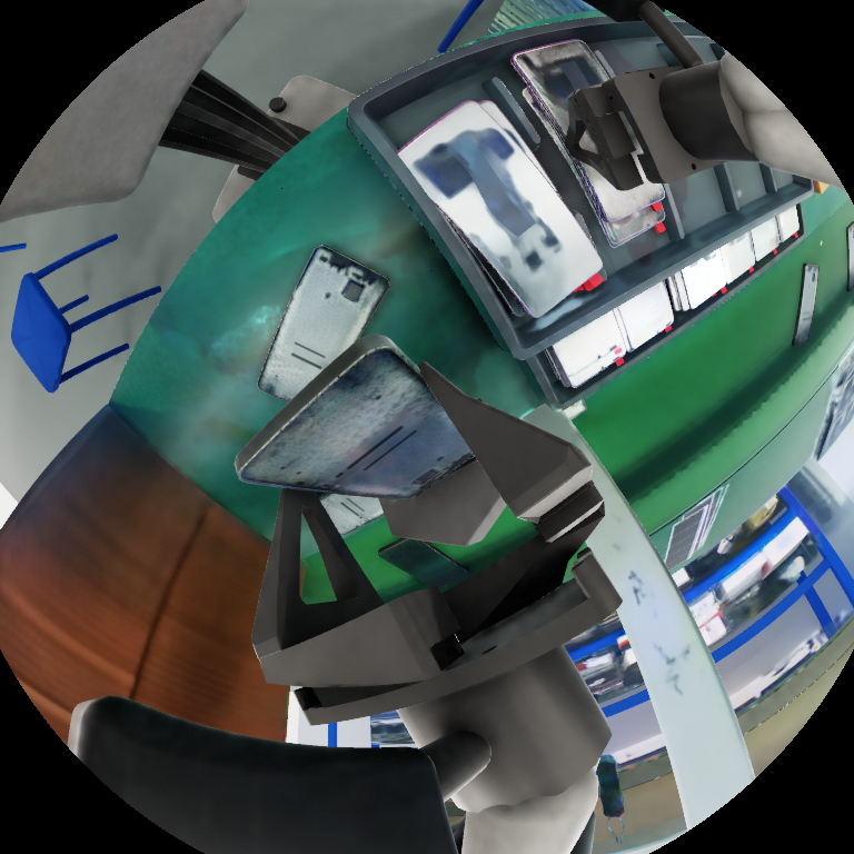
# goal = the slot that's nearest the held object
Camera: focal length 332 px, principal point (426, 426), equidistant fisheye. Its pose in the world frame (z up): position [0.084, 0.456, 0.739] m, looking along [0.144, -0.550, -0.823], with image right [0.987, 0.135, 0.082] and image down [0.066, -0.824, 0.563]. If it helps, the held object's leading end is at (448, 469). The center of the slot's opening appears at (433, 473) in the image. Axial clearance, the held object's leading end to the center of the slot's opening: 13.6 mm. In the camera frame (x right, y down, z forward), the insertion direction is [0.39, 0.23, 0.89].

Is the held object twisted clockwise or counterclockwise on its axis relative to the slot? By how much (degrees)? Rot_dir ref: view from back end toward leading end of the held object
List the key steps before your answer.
Across its leading end, its midline runs from (412, 494) to (485, 441)
Matched to the slot, that would run from (409, 488) to (488, 447)
So it's rolled about 8° counterclockwise
So: counterclockwise, 8°

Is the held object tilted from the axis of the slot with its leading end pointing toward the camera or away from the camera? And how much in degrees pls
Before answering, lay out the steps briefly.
If it were straight, the held object would be seen about 20° from end-on
It's seen about 19° from end-on
Its back end leans 20 - 19 = 1° toward the camera, so its leading end points away from the camera
So: away, 1°

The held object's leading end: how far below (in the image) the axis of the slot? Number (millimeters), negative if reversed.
-6.8

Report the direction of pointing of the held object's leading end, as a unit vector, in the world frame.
[0.51, -0.63, -0.58]

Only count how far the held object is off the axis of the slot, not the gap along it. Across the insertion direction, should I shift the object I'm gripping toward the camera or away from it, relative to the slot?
I should shift it away from the camera.

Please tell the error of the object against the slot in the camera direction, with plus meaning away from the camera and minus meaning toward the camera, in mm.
-15.7 mm

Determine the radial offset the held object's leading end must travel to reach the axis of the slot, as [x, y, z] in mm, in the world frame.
[-14.4, -7.9, -4.6]

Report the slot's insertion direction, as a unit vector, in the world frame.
[0.53, -0.63, -0.57]

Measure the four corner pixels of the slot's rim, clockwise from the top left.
(390, 488), (474, 443), (481, 457), (395, 501)

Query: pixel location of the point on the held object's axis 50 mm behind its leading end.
(422, 459)

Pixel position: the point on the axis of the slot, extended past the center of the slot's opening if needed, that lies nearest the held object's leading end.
(427, 472)

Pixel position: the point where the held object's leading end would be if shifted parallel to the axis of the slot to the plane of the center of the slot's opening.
(453, 471)

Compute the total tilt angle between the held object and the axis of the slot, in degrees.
1°
